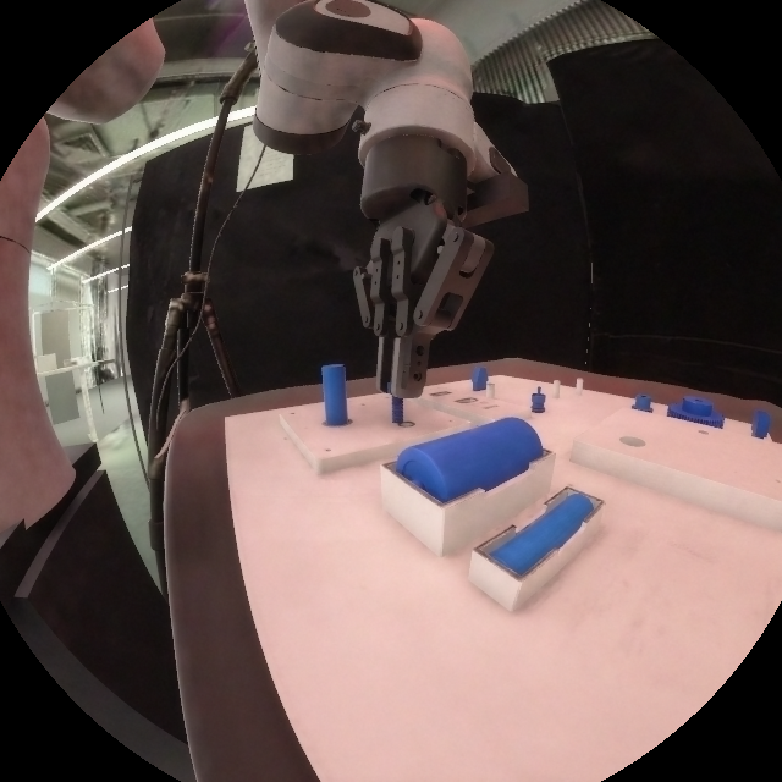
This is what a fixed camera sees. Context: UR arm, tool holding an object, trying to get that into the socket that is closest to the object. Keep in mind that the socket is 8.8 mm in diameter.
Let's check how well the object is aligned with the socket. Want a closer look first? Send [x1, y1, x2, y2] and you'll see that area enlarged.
[310, 360, 440, 490]
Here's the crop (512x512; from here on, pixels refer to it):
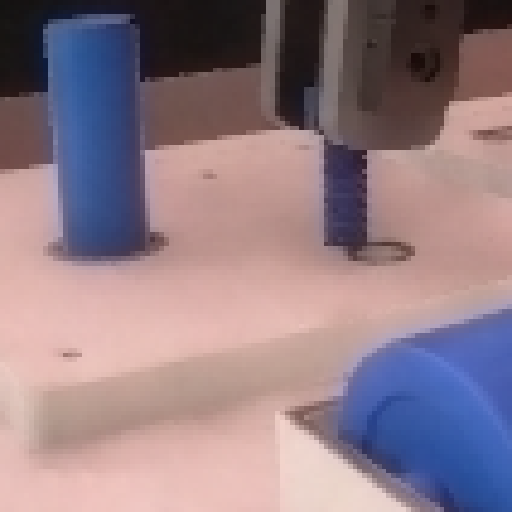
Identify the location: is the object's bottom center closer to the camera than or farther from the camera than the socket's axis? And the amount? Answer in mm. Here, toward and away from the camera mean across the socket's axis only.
Unclear from this view: probably between 6.0 mm closer and 6.0 mm farther. I'd look again from closer, or from another side.
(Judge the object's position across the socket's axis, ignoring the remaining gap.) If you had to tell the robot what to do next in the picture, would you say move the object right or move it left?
I'd say move it right.
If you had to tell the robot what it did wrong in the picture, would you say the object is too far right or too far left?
I'd say it's too far left.
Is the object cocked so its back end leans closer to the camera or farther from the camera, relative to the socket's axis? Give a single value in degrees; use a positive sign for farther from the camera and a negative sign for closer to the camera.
1
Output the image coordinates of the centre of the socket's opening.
[379, 251]
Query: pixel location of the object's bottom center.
[345, 242]
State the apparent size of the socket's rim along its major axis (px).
51 px
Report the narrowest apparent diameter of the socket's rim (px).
16 px
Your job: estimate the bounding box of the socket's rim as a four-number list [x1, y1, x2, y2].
[354, 243, 405, 259]
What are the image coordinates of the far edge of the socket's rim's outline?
[379, 243]
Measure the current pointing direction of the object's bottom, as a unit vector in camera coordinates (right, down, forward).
[0.01, 0.98, 0.19]
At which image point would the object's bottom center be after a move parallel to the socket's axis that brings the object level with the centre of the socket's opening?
[345, 248]
